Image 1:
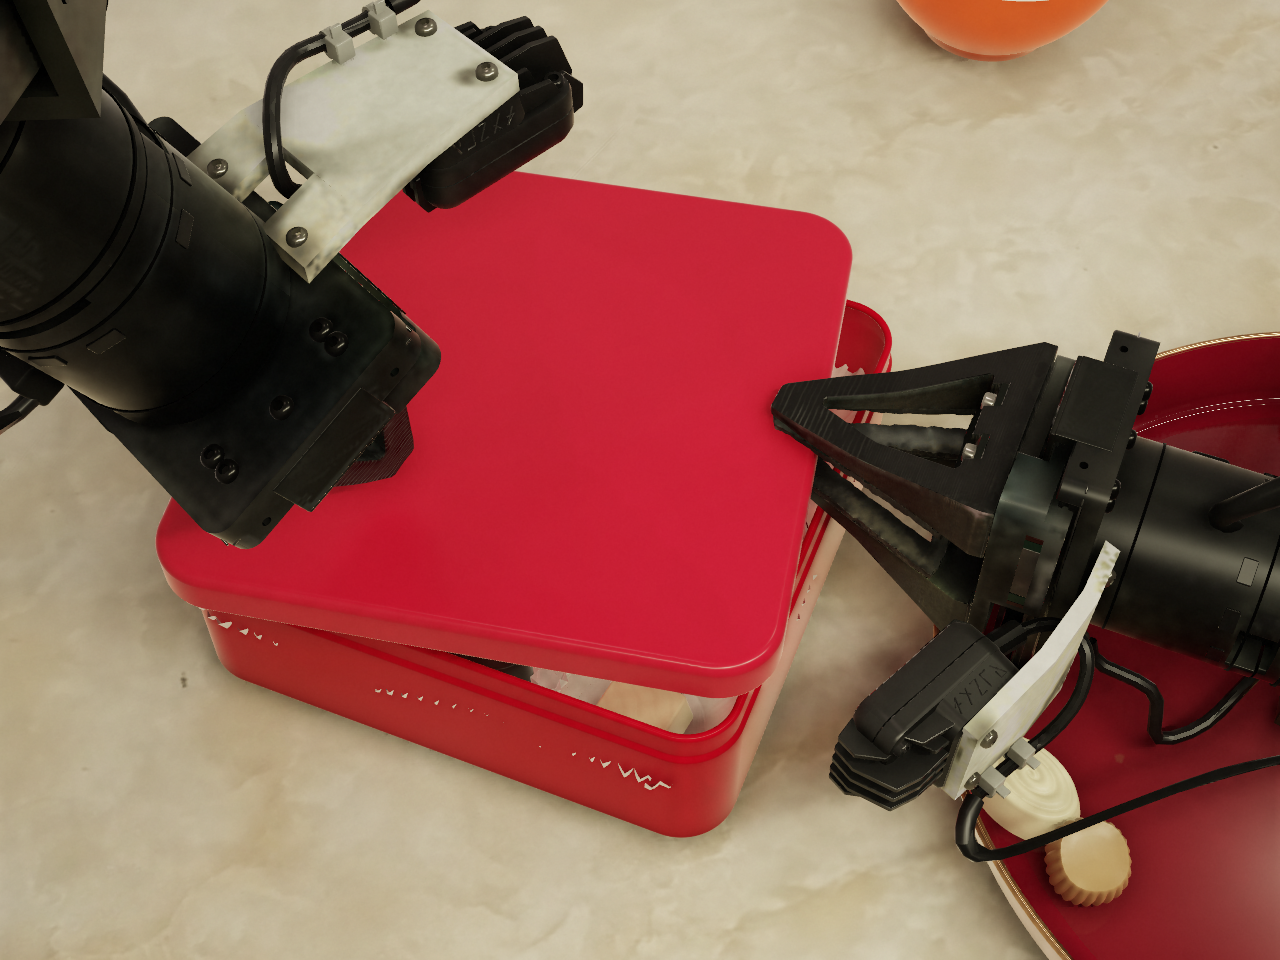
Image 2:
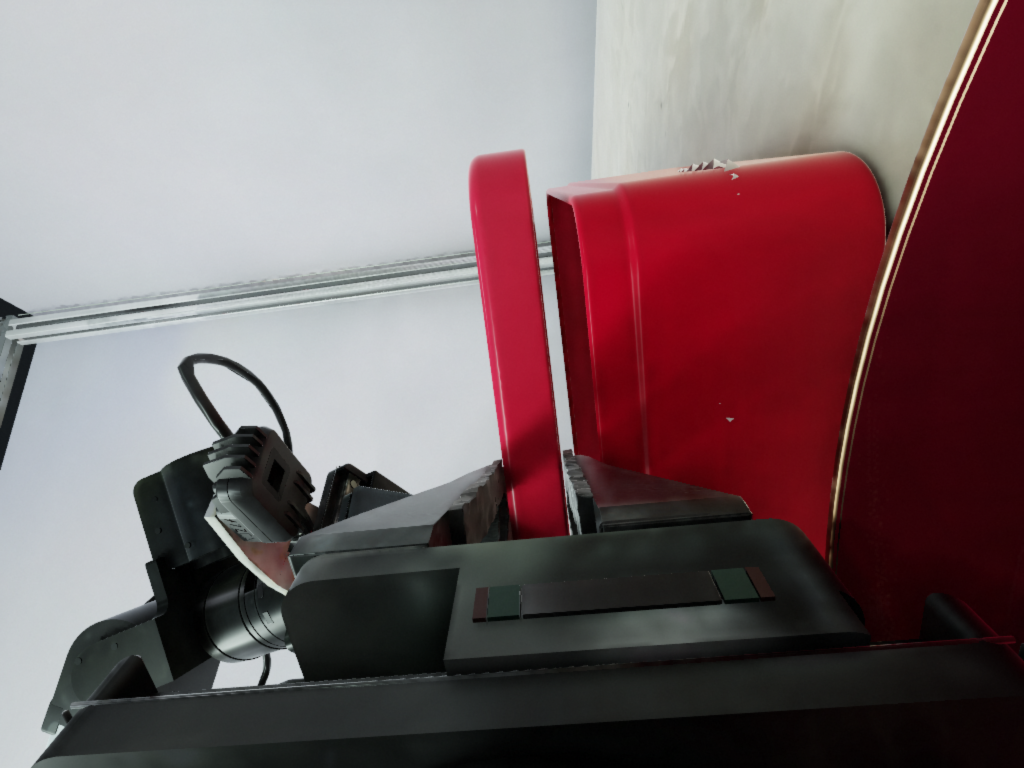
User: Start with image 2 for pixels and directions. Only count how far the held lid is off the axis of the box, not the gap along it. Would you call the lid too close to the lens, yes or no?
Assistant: No
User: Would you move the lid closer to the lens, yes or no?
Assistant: Yes
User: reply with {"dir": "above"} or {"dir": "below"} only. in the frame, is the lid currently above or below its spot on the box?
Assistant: {"dir": "above"}
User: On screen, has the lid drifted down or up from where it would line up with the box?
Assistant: Up
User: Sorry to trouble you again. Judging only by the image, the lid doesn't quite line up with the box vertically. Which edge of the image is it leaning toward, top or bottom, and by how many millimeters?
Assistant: Top, 1.7 mm
